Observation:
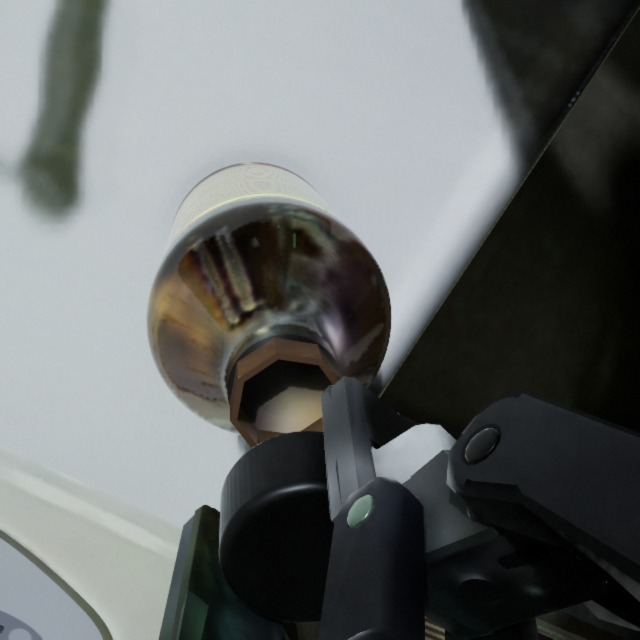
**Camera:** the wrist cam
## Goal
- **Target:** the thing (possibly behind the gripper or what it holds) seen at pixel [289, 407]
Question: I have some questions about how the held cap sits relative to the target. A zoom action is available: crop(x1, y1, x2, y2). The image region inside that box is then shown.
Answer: crop(90, 250, 480, 640)
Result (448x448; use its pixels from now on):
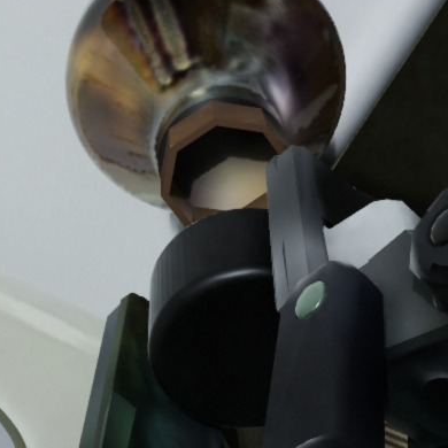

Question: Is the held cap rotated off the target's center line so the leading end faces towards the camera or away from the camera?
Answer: Towards

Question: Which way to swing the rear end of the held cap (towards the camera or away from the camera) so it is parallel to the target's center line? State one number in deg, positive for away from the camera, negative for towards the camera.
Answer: -7

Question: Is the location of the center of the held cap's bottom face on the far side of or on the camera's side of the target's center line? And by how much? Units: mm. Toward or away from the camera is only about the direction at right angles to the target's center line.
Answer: 7.6 mm to the far side

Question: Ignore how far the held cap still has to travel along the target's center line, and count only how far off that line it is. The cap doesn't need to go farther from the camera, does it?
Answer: No, it doesn't.

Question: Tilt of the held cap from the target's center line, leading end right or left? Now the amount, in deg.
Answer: 4° right

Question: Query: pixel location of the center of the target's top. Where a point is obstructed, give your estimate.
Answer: (228, 181)

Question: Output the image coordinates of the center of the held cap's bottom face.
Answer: (247, 288)

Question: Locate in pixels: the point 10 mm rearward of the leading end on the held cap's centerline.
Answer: (250, 330)

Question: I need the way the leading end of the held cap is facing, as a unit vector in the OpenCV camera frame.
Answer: [-0.07, -0.42, 0.90]

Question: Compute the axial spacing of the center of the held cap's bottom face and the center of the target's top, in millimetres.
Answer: 25.1

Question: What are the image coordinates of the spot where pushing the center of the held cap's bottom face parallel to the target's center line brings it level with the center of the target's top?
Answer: (232, 218)
